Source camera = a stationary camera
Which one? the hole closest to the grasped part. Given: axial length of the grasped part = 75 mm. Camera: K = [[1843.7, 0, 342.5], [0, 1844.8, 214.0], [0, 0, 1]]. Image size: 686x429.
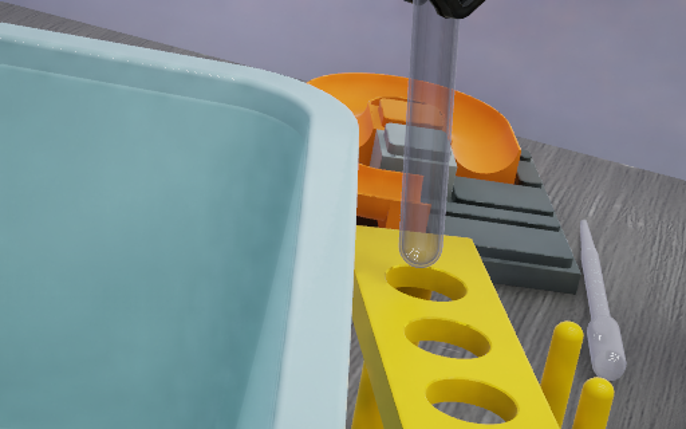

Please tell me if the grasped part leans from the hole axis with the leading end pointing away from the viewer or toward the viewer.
toward
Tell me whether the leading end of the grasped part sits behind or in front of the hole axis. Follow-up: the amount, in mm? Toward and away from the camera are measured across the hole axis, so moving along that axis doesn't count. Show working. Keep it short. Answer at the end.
Leading end at (419, 266), hole at (426, 282)
Gap along the axis ≈ 5.4 mm
Pushed straight in, it lands at (415, 285)
Its miss has a component of 5.1 px toward the viewer
Scale that way ≈ 1.51 px/mm
Offset = 5.1 / 1.51 = 3.4 mm
=> in front, 3.4 mm
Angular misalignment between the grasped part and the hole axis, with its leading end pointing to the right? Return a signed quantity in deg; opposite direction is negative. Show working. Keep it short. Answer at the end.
Leading end at (419, 266)
50 mm back along its center line: (432, 79)
If it were straight, that would be at (457, 86)
The difference has a component of 26.1 px to the left
At about 3.98 px/mm, that's 26.1 / 3.98 = 6.6 mm
Its upper end leans asin(6.6 / 50) = 8° that way, so its leading end points to the right
=> 8
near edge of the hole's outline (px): (422, 298)
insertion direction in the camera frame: [-0.17, 0.91, 0.37]
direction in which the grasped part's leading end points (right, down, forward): [-0.05, 0.95, 0.29]
